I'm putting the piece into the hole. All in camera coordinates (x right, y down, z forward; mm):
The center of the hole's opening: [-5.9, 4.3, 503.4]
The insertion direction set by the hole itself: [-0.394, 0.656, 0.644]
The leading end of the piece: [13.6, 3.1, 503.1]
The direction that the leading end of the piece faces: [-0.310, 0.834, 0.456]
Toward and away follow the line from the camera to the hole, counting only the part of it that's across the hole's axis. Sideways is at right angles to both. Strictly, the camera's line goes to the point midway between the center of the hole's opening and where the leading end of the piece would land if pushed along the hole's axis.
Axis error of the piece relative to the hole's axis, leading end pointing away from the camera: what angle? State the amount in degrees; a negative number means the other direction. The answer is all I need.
-12
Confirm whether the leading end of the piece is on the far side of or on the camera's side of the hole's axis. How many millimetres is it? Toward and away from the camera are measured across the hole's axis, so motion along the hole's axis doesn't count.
Far side, 7.0 mm
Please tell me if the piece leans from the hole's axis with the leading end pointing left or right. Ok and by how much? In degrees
Right, 10°
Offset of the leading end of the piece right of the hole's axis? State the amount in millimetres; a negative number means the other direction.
16.0
